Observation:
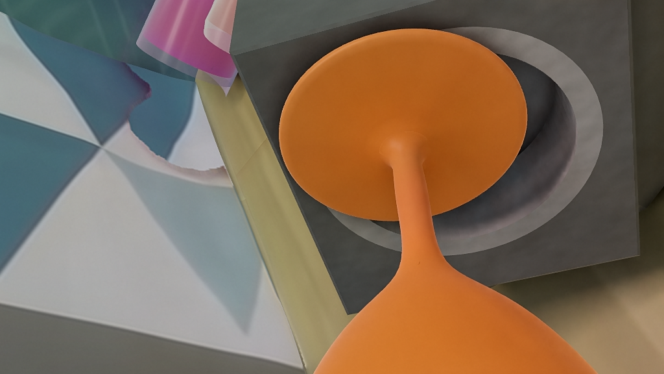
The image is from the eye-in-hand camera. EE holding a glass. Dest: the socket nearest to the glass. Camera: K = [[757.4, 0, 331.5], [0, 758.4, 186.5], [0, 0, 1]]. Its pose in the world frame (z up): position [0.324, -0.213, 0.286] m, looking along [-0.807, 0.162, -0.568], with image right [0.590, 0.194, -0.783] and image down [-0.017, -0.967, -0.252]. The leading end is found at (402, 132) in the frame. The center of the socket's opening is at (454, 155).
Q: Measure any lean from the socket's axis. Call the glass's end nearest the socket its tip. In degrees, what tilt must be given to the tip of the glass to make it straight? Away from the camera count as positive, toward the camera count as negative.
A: +3.4°
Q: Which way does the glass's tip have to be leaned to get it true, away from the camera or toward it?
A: Away
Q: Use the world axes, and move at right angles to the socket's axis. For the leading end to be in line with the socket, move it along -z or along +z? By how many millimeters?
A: -z, 21 mm
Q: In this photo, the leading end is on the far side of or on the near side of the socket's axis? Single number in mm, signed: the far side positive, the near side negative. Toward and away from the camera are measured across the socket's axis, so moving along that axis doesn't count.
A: -16
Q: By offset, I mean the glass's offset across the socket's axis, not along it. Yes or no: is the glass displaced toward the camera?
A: Yes
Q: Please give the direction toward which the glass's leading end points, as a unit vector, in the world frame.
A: [-0.58, 0.79, -0.20]
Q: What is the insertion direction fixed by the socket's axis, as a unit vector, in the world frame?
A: [-0.60, 0.76, -0.24]
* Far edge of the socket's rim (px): (467, 238)
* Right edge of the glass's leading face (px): (525, 108)
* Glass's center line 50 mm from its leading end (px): (421, 257)
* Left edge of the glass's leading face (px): (283, 155)
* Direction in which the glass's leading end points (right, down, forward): [-0.04, -0.70, 0.71]
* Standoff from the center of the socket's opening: 3 mm
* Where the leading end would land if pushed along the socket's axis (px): (401, 126)
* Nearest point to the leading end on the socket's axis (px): (456, 162)
